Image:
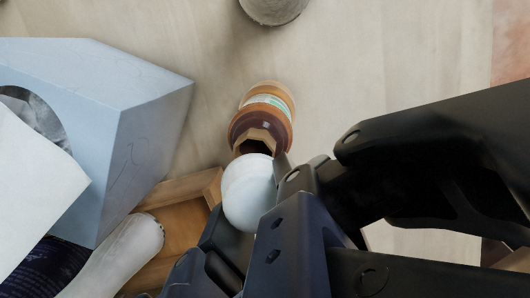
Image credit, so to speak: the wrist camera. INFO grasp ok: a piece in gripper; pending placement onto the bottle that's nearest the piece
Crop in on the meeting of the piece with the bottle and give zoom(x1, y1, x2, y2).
zoom(190, 110, 330, 250)
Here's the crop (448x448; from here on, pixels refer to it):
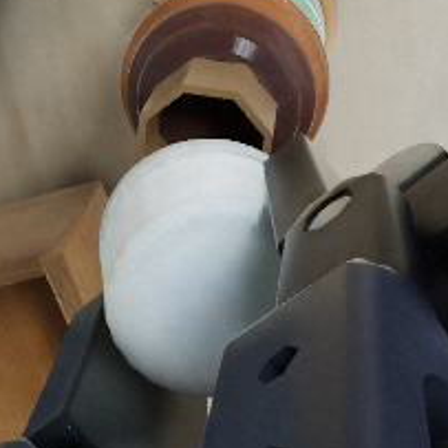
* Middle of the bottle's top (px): (202, 151)
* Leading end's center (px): (206, 237)
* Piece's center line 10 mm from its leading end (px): (212, 270)
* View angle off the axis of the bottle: 23°
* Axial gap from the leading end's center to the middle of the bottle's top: 0.0286 m
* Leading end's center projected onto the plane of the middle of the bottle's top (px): (226, 160)
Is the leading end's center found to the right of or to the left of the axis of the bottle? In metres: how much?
0.0043 m right
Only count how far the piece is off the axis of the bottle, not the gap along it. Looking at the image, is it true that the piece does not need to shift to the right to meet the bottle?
Yes
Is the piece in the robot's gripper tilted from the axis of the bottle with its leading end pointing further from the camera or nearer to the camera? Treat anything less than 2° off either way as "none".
Further
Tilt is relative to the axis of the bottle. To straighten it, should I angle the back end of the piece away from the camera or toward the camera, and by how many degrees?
Away from the camera, 4 degrees
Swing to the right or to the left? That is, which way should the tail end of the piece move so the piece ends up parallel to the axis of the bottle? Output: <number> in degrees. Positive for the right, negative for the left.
-11
